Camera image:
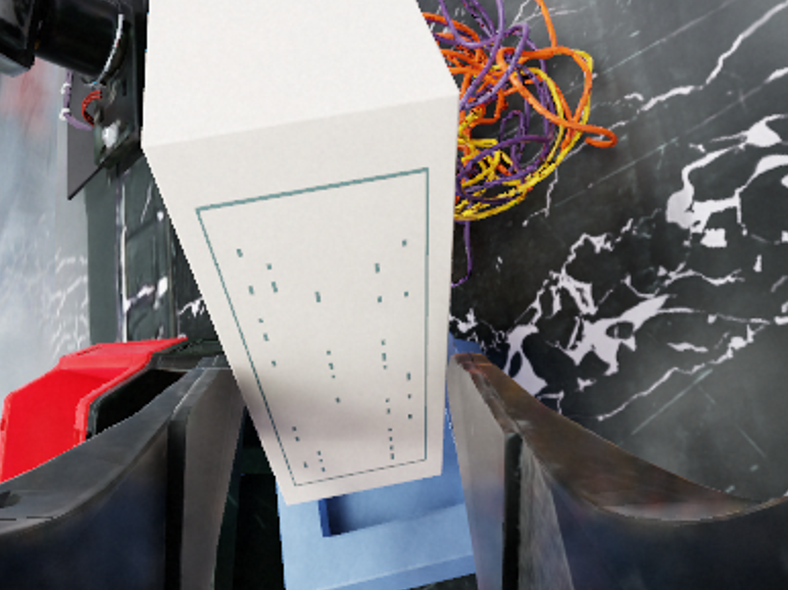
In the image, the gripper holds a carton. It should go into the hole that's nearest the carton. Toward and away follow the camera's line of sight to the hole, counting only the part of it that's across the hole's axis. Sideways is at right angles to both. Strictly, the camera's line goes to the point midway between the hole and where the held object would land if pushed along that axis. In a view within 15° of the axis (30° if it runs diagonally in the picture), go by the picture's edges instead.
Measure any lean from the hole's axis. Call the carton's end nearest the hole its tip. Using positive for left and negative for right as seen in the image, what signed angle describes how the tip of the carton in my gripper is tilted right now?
8.2°
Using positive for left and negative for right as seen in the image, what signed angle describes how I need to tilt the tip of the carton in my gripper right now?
-8.2°
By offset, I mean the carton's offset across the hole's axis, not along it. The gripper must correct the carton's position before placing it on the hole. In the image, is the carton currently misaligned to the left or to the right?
To the left
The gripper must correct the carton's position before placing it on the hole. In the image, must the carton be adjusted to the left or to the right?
To the right
